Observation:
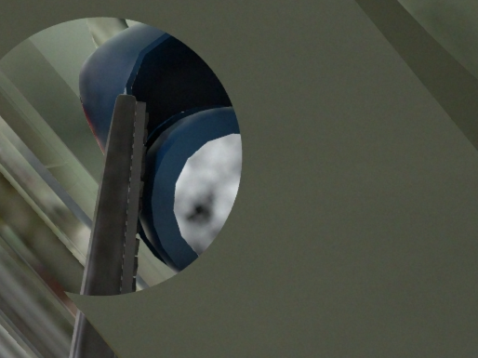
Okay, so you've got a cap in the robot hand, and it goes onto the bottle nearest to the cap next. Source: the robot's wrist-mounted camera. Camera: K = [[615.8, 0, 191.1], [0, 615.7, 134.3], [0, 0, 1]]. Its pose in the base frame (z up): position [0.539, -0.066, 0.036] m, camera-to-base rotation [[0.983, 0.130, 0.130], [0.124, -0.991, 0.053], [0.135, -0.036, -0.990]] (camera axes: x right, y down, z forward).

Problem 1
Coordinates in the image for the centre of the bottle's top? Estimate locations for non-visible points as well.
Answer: x=197, y=96

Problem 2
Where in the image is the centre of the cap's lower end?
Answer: x=213, y=191

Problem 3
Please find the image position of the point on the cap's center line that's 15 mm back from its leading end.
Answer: x=228, y=196

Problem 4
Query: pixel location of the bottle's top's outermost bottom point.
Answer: x=197, y=167

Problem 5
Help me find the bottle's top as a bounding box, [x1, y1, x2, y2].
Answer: [126, 25, 266, 166]

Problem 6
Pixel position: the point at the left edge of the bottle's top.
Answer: x=125, y=95

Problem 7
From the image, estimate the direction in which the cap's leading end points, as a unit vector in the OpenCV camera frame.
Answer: [-0.19, 0.01, 0.98]

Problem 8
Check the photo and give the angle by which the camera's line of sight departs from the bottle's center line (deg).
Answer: 10.1 deg

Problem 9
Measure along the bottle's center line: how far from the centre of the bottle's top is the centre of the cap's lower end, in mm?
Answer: Can't tell exactly from nearly end-on: roughly 0 to 17 mm. A look from the side would settle it.

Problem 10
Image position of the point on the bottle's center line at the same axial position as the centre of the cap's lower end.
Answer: x=199, y=94

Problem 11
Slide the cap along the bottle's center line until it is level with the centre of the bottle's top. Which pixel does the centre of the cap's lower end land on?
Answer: x=210, y=190

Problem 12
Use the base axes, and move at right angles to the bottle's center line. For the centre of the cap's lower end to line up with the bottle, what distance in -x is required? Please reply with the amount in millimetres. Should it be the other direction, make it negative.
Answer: 6.2

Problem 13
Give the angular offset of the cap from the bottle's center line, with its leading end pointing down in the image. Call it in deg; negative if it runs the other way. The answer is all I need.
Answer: -1.8

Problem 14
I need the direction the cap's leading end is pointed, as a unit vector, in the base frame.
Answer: [-0.06, 0.02, -1.00]

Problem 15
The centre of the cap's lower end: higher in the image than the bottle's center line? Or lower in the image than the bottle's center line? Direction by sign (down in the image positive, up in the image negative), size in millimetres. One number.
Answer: 23.7

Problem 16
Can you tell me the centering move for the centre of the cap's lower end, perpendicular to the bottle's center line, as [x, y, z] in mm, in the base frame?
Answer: [-6.2, 23.1, 0.0]

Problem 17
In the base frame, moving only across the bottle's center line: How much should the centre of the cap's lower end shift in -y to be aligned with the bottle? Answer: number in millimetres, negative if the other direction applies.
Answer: -23.1
